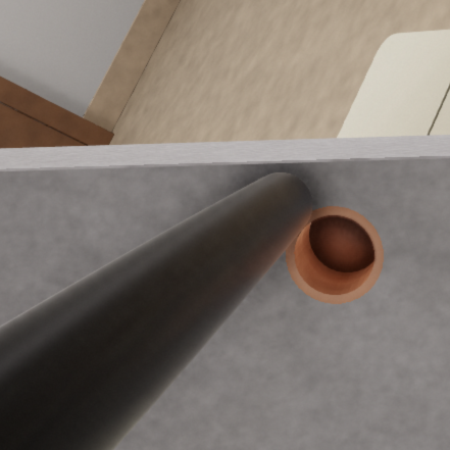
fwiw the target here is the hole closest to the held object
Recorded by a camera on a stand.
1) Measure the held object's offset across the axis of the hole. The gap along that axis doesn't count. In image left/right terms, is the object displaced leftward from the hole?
Yes
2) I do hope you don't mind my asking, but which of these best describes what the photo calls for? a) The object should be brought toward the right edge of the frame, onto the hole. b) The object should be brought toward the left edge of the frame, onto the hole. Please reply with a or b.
a
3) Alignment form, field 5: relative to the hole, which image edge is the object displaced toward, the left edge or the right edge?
Left edge
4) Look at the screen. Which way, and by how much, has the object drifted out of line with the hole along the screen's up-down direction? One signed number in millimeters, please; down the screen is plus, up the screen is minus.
-7.9 mm
